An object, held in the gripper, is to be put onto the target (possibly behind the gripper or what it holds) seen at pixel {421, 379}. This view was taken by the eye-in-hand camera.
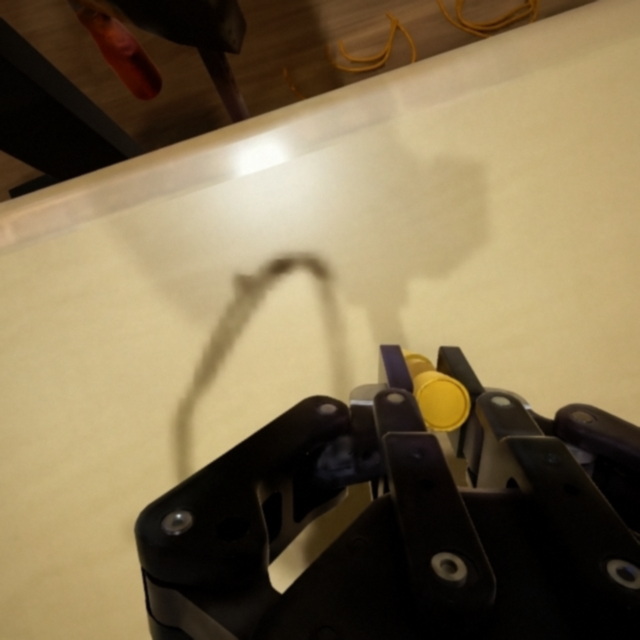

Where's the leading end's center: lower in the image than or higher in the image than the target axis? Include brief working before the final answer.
Leading end at (431, 396), target at (421, 379)
Gap along the axis ≈ 9.4 mm
Pushed straight on, it lands at (425, 391)
Its miss has a component of 12.5 px down in the image
Scale that way ≈ 3.06 px/mm
Offset = 12.5 / 3.06 = 4.1 mm
Final answer: Lower
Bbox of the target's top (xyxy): [403, 361, 439, 396]
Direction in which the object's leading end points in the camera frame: [0.04, 0.02, 1.00]
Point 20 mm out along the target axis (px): (434, 387)
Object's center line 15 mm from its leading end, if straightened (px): (442, 404)
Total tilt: 0°
